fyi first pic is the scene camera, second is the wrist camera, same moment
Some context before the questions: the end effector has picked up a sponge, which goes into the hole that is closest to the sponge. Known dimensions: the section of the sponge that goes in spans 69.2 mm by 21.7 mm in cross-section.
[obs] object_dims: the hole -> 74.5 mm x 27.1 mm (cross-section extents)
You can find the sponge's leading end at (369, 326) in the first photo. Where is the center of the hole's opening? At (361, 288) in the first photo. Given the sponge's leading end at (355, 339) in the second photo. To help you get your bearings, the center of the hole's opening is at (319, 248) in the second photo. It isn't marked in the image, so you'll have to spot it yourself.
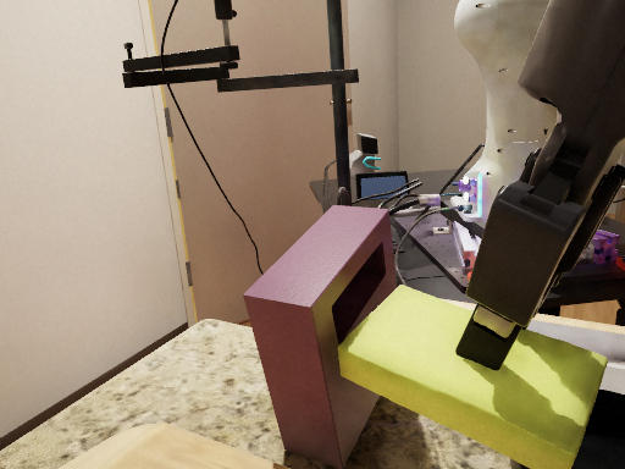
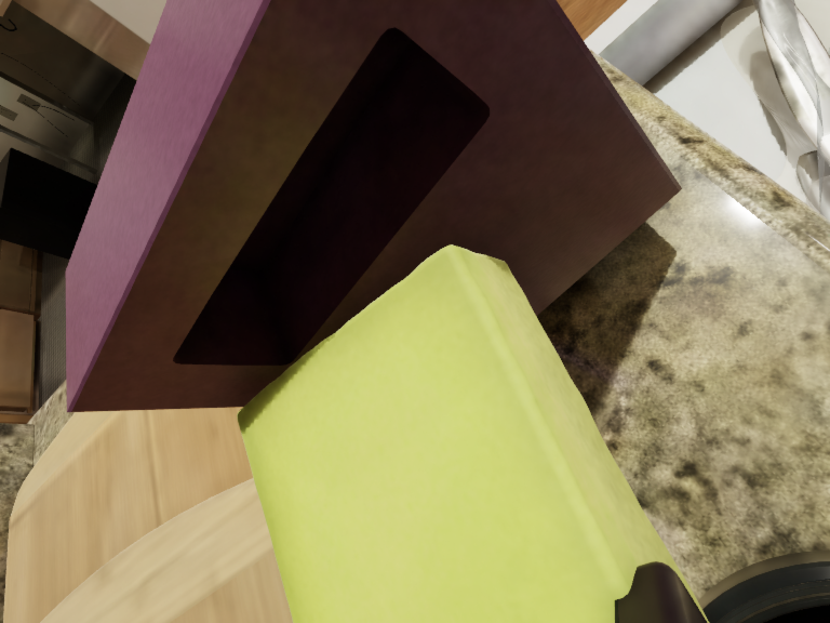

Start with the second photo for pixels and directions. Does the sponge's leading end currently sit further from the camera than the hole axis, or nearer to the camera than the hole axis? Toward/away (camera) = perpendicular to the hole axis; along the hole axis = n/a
further
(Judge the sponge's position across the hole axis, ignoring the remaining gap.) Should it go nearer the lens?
Yes
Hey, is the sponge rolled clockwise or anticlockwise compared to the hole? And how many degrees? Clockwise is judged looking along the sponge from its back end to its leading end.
clockwise, 1°
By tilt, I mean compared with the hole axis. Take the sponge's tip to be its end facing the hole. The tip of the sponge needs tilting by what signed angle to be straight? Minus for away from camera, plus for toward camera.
-11°
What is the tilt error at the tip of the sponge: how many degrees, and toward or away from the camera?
11° toward the camera
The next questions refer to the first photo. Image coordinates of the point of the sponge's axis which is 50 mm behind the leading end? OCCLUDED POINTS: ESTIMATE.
(452, 361)
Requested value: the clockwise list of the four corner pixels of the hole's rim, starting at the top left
(382, 238), (386, 274), (338, 347), (331, 307)
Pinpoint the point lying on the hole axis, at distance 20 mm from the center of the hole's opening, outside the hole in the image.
(394, 293)
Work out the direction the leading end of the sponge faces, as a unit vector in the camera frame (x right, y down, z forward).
[-0.80, -0.27, 0.54]
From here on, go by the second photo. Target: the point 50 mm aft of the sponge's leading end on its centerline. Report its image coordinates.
(451, 588)
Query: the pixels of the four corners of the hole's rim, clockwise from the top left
(383, 14), (497, 112), (287, 368), (169, 363)
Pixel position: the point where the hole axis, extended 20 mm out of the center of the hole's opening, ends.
(356, 330)
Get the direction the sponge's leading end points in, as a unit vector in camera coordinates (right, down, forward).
[-0.38, -0.85, 0.35]
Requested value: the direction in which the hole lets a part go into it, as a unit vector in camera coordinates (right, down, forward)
[-0.42, -0.75, 0.51]
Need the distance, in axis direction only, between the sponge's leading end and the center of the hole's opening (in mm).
9.0 mm
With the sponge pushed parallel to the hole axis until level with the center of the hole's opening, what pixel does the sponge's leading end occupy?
(341, 308)
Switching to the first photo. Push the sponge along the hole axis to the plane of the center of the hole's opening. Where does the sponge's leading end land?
(355, 323)
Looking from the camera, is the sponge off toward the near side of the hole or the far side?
Near side
